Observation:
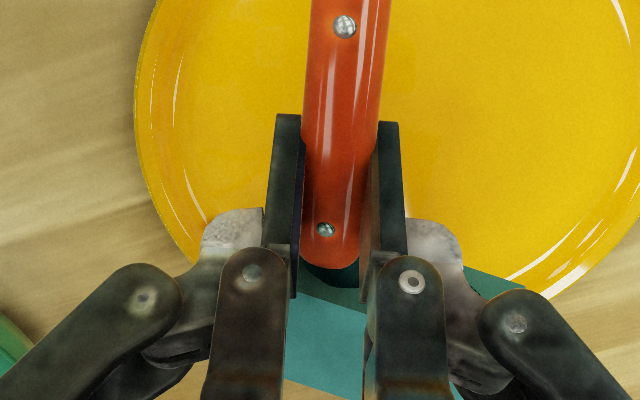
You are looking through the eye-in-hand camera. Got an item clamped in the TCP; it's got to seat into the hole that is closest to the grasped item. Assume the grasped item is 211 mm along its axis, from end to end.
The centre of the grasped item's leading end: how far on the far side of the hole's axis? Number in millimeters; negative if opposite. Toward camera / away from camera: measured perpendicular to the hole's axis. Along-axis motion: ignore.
-1.1

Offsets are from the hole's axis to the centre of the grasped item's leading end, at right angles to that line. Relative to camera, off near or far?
Near

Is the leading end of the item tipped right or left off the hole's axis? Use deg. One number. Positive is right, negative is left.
12

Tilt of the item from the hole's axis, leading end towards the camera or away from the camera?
towards

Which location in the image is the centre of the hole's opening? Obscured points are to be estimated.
(337, 263)

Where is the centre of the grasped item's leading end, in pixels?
(326, 261)

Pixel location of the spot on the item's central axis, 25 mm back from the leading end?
(333, 186)

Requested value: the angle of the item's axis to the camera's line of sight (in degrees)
45

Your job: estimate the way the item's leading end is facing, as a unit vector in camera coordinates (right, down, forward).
[-0.05, 0.77, 0.63]

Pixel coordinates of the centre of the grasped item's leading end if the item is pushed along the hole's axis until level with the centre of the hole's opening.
(326, 262)

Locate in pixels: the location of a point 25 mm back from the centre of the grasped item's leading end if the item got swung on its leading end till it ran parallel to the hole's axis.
(353, 198)
